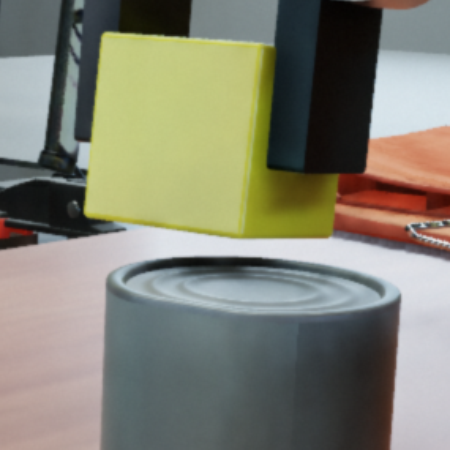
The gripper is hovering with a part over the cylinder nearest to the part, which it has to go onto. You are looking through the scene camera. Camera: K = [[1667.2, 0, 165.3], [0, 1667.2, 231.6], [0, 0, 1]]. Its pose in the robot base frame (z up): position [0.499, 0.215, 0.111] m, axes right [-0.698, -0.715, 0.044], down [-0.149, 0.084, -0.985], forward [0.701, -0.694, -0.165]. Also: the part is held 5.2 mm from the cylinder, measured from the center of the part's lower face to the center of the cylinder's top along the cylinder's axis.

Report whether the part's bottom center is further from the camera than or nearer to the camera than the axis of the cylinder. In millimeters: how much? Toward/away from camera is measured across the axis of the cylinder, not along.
Further, 21 mm
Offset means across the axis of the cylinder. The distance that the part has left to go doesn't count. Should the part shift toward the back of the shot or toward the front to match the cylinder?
Toward the front
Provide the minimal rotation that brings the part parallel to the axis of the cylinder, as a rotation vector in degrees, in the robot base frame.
[-6, -2, 0]
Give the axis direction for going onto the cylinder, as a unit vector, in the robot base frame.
[0.00, 0.00, -1.00]
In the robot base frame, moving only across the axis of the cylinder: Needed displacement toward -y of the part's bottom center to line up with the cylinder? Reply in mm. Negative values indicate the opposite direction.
-10
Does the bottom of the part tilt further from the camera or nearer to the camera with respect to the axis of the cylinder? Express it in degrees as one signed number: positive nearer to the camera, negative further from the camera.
6
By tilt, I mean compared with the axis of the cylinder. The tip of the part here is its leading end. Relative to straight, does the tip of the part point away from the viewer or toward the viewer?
toward
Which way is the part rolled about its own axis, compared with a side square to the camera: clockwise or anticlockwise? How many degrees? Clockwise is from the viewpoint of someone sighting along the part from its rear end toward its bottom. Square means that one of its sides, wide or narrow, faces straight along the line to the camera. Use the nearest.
Clockwise, 30°
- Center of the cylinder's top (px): (252, 288)
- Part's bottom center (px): (209, 228)
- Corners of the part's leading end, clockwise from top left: (80, 217), (182, 218), (333, 239), (241, 240)
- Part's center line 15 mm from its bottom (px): (219, 133)
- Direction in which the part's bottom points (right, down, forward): [-0.10, 0.99, 0.07]
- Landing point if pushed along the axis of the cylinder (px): (208, 260)
